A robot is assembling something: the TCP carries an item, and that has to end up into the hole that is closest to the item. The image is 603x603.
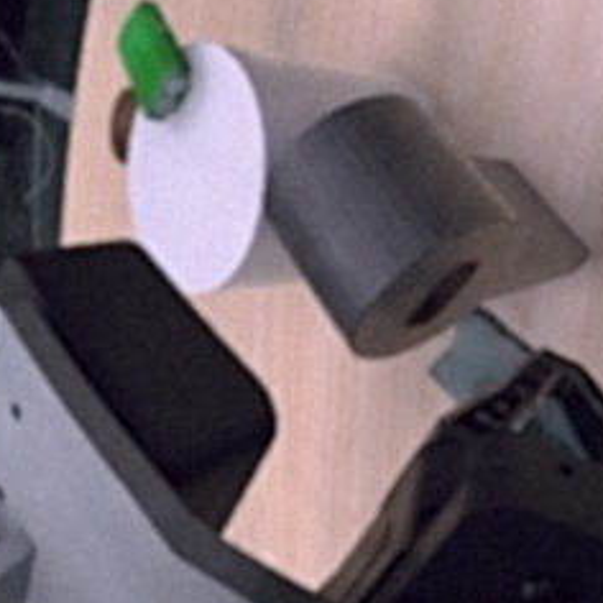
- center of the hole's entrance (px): (442, 295)
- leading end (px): (454, 340)
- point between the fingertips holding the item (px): (527, 403)
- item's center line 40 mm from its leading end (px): (569, 440)
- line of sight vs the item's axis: 73 deg
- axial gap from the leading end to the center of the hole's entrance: 10 mm
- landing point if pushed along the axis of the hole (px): (433, 312)
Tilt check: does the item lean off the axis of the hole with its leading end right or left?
left
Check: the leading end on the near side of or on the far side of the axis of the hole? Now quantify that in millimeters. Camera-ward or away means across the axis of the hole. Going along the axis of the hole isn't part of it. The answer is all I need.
far side, 7 mm
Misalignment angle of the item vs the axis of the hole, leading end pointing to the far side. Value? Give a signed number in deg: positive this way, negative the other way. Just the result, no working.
1
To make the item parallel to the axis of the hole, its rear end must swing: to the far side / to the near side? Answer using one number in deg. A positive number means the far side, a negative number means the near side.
1
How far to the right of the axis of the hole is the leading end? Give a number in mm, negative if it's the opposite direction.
-5
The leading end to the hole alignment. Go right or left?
right
